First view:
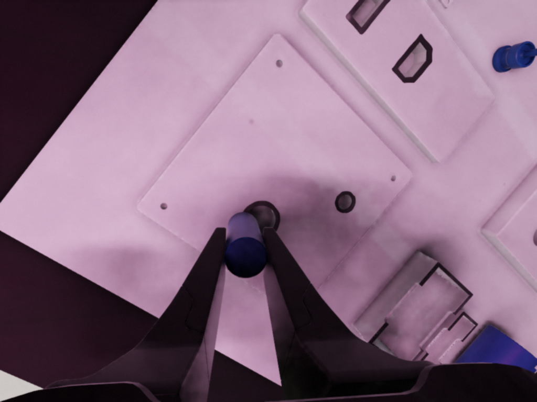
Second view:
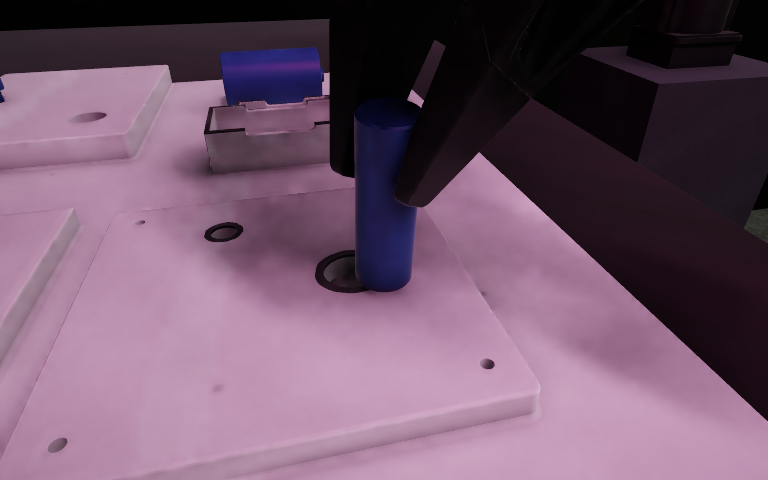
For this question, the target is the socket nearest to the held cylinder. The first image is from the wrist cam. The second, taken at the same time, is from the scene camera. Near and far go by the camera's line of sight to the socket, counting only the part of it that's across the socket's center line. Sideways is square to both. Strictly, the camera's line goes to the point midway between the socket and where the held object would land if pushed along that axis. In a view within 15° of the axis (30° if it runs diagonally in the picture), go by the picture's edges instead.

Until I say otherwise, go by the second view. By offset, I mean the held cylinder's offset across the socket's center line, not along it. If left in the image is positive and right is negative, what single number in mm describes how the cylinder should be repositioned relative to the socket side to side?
+9.0 mm

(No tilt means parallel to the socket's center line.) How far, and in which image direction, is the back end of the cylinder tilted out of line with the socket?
2° to the right

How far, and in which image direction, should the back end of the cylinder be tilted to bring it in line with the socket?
2° to the left

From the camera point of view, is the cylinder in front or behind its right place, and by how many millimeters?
In front, 4.6 mm

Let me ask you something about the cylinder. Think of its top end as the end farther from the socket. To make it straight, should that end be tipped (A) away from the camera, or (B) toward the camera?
A
